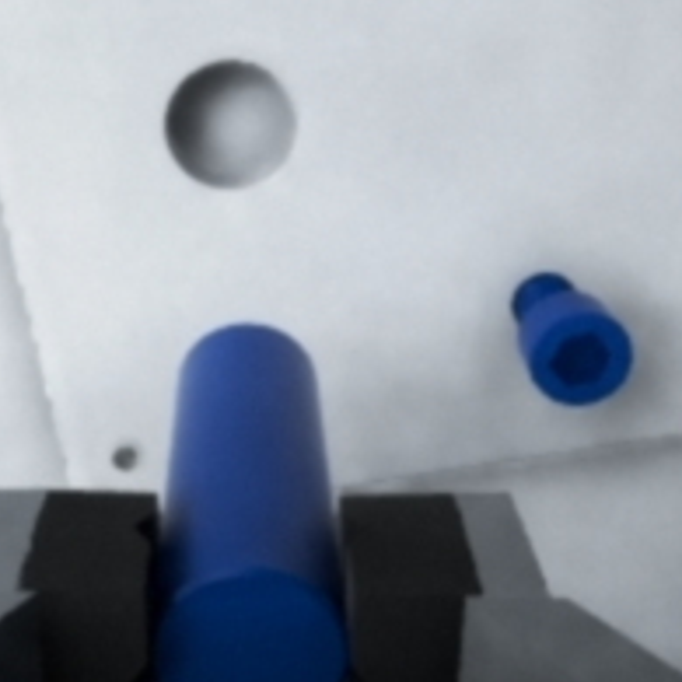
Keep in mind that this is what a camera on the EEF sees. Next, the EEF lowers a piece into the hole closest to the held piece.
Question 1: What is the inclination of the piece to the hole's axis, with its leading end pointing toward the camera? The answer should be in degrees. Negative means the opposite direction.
1.5
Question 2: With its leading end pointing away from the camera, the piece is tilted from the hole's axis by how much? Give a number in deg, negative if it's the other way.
-1.5
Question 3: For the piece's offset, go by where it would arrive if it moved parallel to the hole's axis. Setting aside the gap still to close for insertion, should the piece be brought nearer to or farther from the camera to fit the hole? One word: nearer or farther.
nearer
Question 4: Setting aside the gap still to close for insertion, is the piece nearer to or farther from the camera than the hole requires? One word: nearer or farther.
farther
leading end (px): (247, 386)
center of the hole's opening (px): (230, 126)
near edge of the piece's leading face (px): (247, 321)
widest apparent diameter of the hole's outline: 131 px
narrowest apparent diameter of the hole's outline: 128 px
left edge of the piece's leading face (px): (176, 386)
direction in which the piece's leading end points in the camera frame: [0.04, -0.35, 0.94]
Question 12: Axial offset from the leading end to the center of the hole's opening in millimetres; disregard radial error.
Can't tell exactly from nearly end-on: probably 19 to 37 mm. A side view would help.
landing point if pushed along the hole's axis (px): (245, 292)
